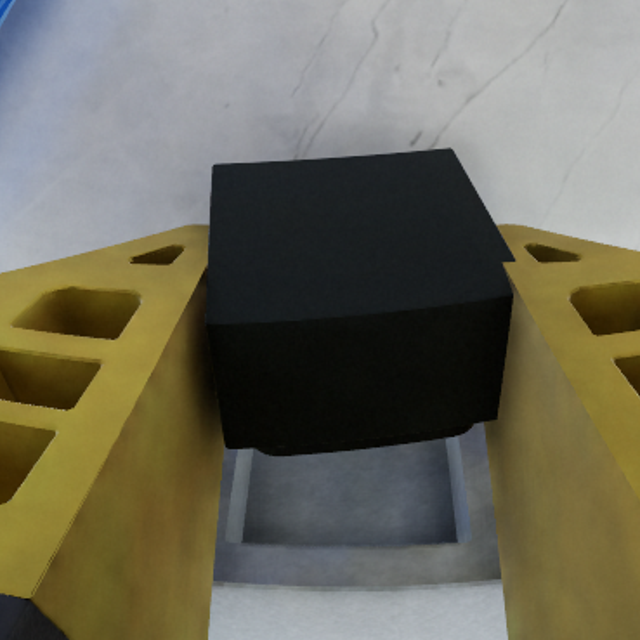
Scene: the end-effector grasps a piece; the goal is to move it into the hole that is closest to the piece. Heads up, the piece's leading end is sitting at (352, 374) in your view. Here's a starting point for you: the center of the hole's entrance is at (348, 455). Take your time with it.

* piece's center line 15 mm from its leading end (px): (351, 287)
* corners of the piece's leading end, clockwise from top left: (244, 317), (430, 300), (481, 434), (251, 460)
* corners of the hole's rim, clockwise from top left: (248, 375), (449, 374), (472, 541), (224, 541)
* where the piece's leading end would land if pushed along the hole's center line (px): (353, 465)
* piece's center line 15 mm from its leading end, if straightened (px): (351, 291)
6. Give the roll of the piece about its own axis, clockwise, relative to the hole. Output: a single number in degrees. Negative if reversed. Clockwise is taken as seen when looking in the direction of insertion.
-8.1
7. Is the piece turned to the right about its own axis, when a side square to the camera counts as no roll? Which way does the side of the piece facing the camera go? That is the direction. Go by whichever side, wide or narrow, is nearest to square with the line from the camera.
yes
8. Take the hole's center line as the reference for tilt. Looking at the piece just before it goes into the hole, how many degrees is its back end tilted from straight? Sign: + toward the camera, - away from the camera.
-3.2°
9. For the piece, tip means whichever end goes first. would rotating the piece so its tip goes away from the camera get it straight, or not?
yes
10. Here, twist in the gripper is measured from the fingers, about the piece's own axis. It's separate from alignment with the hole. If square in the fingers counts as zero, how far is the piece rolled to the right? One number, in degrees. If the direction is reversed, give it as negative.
+7.9
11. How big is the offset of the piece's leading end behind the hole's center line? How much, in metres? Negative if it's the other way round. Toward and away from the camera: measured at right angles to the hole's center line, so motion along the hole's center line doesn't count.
-0.0019
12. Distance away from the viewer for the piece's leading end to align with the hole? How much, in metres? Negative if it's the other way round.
+0.0019
